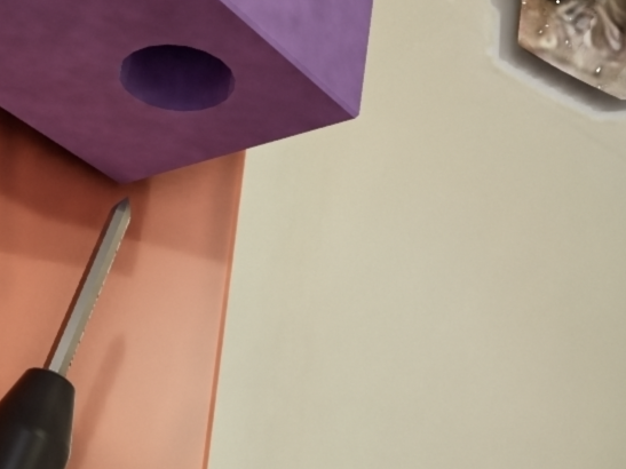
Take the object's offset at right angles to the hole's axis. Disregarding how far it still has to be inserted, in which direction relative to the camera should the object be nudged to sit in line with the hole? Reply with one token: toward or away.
away
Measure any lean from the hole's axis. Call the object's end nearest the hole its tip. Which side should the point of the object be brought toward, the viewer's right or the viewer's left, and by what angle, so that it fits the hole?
The viewer's left, 9.9°
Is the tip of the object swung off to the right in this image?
Yes.
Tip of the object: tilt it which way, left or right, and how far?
9.9° to the left
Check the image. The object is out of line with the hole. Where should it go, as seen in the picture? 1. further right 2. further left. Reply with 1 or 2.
1
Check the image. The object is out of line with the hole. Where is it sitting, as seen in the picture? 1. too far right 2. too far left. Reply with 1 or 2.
2
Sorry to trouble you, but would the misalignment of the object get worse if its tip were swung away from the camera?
Yes
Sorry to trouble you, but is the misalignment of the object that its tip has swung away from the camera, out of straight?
Yes
